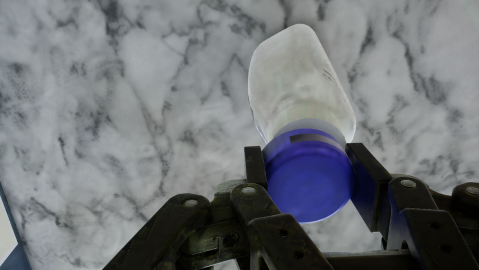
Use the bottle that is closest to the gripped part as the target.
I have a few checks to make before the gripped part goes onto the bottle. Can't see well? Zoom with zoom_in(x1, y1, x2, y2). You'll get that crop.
zoom_in(200, 60, 380, 240)
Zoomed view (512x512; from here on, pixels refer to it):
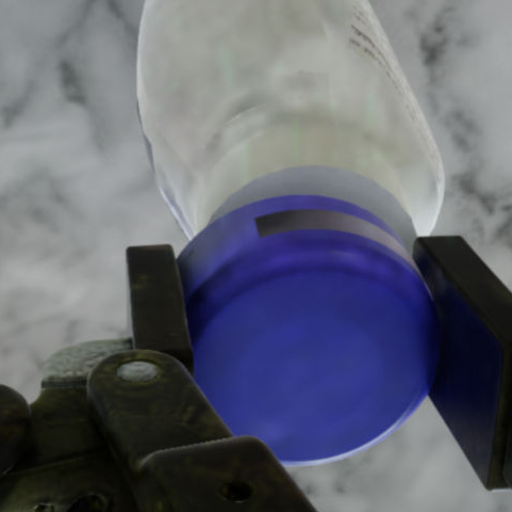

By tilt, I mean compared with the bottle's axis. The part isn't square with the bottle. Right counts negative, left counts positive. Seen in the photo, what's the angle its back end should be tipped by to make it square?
6°

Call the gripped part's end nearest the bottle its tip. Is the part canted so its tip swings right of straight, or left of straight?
Left

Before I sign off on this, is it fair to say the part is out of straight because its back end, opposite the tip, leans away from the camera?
Yes

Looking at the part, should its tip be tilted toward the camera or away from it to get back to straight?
away

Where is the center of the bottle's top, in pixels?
(307, 264)

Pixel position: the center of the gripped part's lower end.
(287, 303)

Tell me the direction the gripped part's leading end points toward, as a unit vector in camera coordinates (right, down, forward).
[-0.03, -0.47, 0.88]

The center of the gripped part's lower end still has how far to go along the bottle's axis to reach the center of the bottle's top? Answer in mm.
10 mm

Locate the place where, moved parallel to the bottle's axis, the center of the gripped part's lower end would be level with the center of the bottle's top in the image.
(283, 270)
